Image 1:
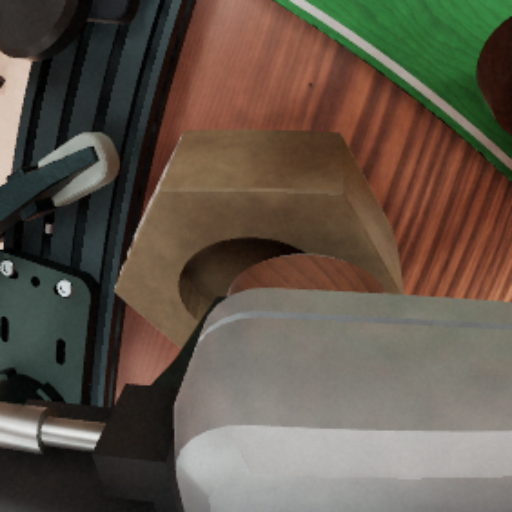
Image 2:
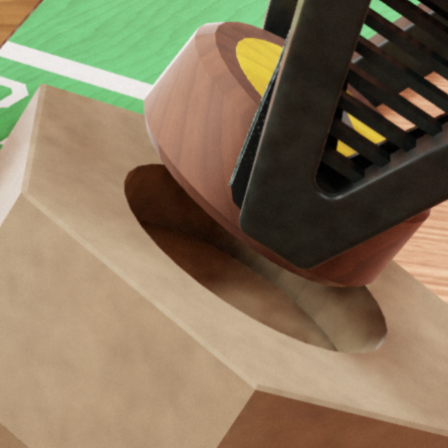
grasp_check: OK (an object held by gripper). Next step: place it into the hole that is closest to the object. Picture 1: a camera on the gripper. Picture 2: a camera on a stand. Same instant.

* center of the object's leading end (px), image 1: [307, 300]
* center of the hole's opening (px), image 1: [255, 296]
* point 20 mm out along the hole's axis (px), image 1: [250, 344]
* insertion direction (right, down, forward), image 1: [0.01, -0.80, 0.61]
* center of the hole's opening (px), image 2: [257, 256]
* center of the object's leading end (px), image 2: [254, 195]
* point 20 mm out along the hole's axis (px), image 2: [317, 164]
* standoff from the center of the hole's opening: 3.4 mm
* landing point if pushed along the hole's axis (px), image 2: [244, 210]
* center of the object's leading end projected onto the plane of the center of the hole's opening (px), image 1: [307, 292]
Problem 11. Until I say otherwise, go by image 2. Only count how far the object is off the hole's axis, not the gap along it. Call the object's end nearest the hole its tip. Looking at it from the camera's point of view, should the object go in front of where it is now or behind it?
front
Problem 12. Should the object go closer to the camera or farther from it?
Closer
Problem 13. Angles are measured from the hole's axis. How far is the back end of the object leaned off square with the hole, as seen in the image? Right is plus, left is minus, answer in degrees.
6°
